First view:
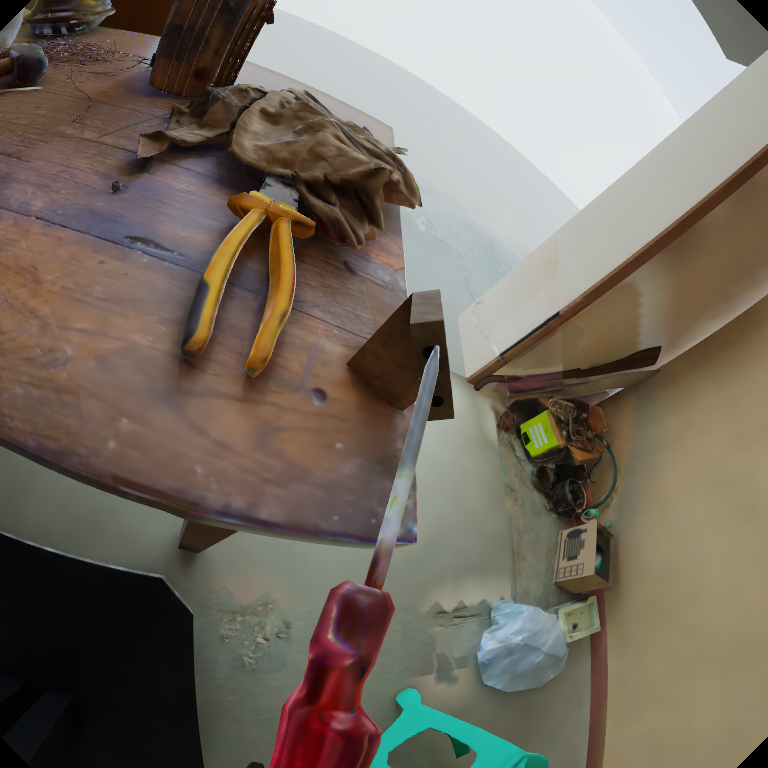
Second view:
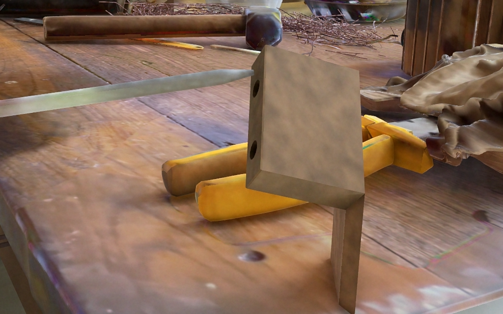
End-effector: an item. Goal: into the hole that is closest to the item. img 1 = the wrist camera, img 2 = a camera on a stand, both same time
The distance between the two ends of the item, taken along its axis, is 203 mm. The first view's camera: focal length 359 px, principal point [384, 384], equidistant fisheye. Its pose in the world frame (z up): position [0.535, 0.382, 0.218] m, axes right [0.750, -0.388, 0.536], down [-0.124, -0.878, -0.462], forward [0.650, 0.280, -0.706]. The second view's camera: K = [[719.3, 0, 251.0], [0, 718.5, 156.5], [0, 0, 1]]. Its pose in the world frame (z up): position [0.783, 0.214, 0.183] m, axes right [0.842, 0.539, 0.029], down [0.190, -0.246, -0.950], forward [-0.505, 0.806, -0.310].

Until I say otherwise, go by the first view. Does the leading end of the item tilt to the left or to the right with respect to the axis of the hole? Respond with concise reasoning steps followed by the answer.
Leading end at [437, 346]
50 mm back along its center line: [407, 454]
If it were straight, that would be at [440, 426]
The difference has a component of 34.3 px to the left
At about 3.15 px/mm, that's 34.3 / 3.15 = 10.9 mm
Its tail end leans asin(10.9 / 50) = 13° that way, so its leading end points to the right
Answer: right

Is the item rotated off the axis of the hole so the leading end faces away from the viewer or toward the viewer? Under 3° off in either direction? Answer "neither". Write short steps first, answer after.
Leading end at [437, 346]
50 mm back along its center line: [407, 454]
If it were straight, that would be at [440, 426]
The difference has a component of 35.0 px away from the viewer
At about 2.3 px/mm, that's 35.0 / 2.3 = 15.2 mm
Its tail end leans asin(15.2 / 50) = 18° that way, so its leading end points toward the viewer
Answer: toward

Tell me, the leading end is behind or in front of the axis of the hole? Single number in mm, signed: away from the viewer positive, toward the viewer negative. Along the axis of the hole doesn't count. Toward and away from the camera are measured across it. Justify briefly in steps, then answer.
The first view: leading end at [437, 346], hole at [430, 353]
The second view: leading end at [253, 72], hole at [256, 88]
Let g be the gap along the axis, d the offset away from the first view's camera, and s the offset to the right in the first view
s ≈ 3.1 mm
In the first view it looks -2.6 mm out along the axis: 0.49 g + 0.87 d - 0.02 s = -2.6
In the second view it looks 2.3 mm out along the axis: 0.96 g - 0.15 d - 0.23 s = 2.3
Solving: g = 2.5 mm, d = -4.3 mm
Answer: -4.3

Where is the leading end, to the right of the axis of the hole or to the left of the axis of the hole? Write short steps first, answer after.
Leading end at [437, 346], hole at [430, 353]
Gap along the axis ≈ 2.5 mm
Pushed straight in, it lands at [436, 343]
Its miss has a component of 7.2 px to the right
Scale that way ≈ 2.36 px/mm
Offset = 7.2 / 2.36 = 3.1 mm
Answer: right
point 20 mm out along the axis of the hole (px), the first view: [430, 378]
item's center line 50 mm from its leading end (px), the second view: [112, 91]
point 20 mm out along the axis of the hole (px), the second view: [202, 74]
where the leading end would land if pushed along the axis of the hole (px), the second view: [260, 74]

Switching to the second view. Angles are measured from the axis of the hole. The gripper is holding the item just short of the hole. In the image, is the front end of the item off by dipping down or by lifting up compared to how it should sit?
up
